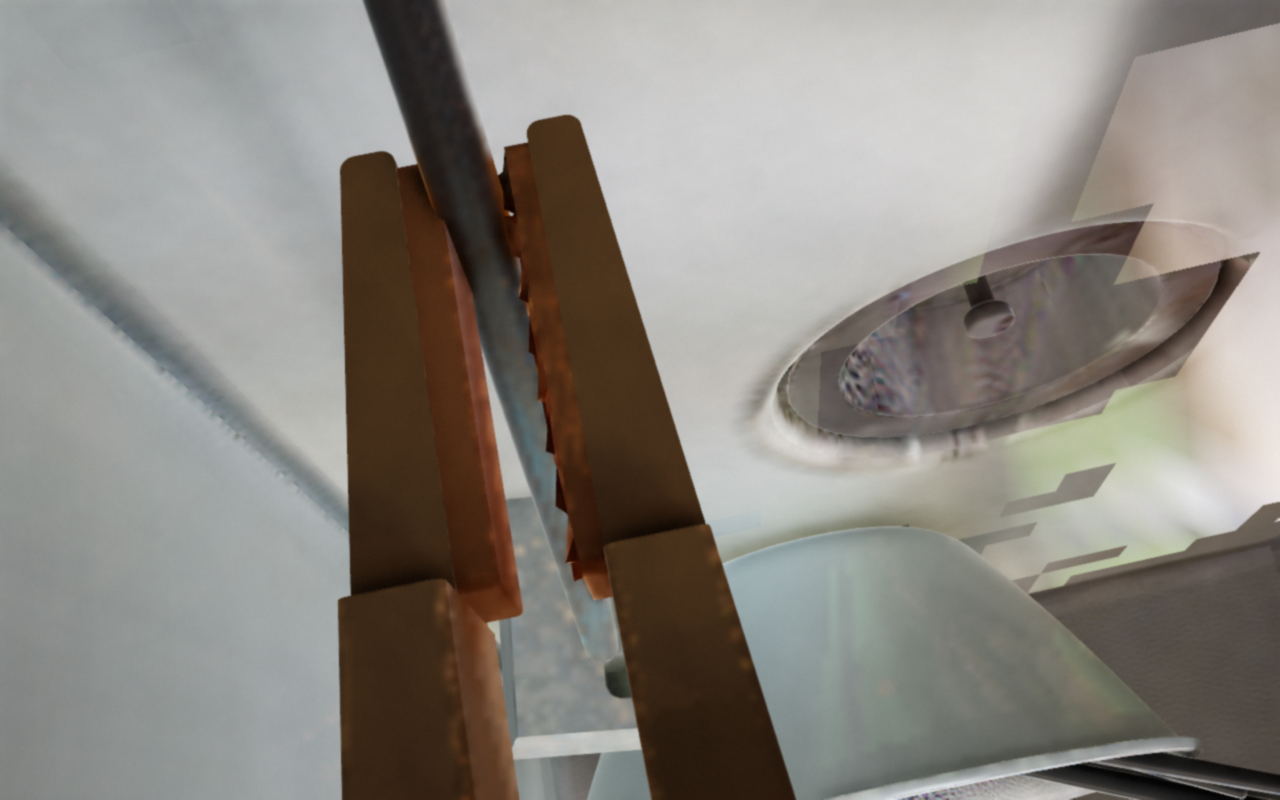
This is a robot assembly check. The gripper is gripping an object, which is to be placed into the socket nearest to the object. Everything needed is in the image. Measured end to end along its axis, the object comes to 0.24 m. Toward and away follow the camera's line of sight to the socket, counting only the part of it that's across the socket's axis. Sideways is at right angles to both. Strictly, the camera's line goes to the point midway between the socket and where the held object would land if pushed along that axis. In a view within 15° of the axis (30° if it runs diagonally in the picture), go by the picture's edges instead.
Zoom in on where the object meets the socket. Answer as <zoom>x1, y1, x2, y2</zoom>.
<zoom>490, 550, 670, 730</zoom>
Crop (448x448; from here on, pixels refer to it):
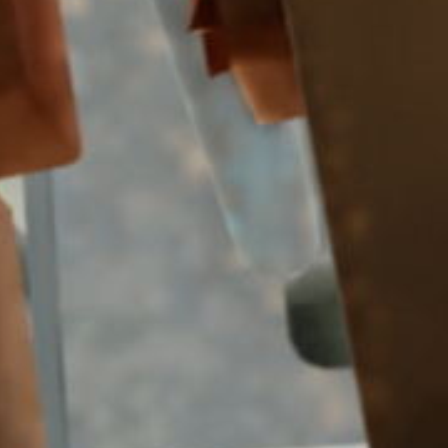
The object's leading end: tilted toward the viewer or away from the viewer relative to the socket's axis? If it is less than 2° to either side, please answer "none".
away
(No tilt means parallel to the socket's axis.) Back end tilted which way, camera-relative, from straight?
Toward the camera.
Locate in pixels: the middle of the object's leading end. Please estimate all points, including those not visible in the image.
[277, 230]
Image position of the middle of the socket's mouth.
[339, 310]
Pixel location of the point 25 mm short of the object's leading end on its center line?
[260, 172]
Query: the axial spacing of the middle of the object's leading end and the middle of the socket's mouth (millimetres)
22.2
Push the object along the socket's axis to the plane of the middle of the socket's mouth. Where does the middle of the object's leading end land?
[244, 293]
